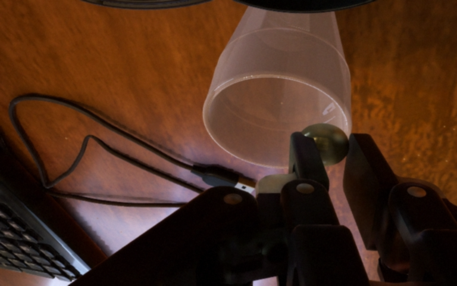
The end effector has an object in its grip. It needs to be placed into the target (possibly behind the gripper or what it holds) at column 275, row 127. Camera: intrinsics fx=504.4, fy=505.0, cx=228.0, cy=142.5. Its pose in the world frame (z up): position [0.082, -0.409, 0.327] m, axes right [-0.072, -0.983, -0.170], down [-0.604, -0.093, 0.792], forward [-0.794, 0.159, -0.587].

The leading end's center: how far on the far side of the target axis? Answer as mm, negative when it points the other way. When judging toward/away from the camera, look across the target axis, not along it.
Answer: -0.2
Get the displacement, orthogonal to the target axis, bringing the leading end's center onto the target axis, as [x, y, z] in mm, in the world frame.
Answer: [0.3, 16.3, 0.0]
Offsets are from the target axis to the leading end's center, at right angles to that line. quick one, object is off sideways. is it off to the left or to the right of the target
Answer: to the right
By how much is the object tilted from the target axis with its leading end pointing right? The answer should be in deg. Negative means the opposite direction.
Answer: 0.2
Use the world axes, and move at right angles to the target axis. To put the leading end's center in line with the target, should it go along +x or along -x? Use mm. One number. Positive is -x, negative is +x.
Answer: -0.3
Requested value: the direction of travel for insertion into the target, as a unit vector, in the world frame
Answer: [0.00, 0.00, -1.00]
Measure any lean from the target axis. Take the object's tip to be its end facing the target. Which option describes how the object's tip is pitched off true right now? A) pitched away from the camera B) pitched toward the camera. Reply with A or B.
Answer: A
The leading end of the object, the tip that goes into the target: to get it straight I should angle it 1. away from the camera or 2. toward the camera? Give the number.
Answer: 2
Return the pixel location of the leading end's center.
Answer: [323, 137]
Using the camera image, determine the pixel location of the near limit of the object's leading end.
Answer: [325, 120]
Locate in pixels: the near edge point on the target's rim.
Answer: [277, 78]
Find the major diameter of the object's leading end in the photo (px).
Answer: 49 px
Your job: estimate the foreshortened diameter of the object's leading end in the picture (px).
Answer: 34 px
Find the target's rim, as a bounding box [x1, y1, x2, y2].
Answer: [208, 78, 345, 166]
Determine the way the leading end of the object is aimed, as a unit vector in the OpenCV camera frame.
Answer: [0.18, -0.72, 0.67]
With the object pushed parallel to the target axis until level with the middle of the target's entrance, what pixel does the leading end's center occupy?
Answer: [323, 131]
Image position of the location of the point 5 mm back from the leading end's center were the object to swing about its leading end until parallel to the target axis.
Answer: [322, 149]
